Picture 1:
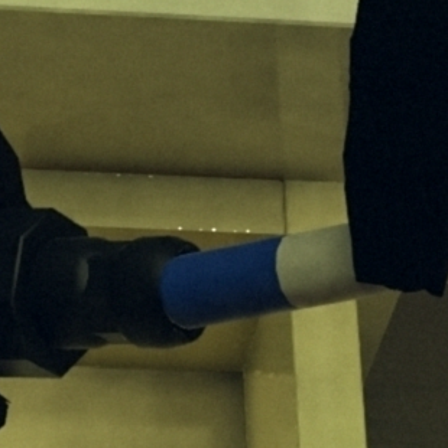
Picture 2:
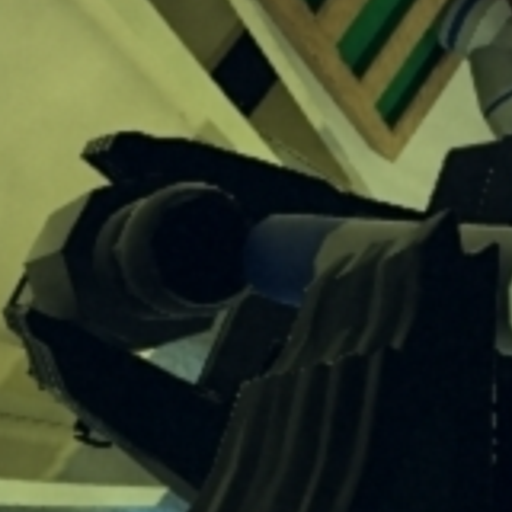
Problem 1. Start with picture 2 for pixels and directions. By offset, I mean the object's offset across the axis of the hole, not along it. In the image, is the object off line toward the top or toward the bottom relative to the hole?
Toward the bottom
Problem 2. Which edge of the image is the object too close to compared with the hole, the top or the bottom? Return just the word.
bottom
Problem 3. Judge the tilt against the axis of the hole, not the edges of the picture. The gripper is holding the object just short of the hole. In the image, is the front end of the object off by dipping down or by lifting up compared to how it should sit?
up
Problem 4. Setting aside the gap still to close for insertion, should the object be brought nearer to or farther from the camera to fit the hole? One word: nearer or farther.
nearer
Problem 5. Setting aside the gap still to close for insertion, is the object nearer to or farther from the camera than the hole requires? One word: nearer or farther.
farther
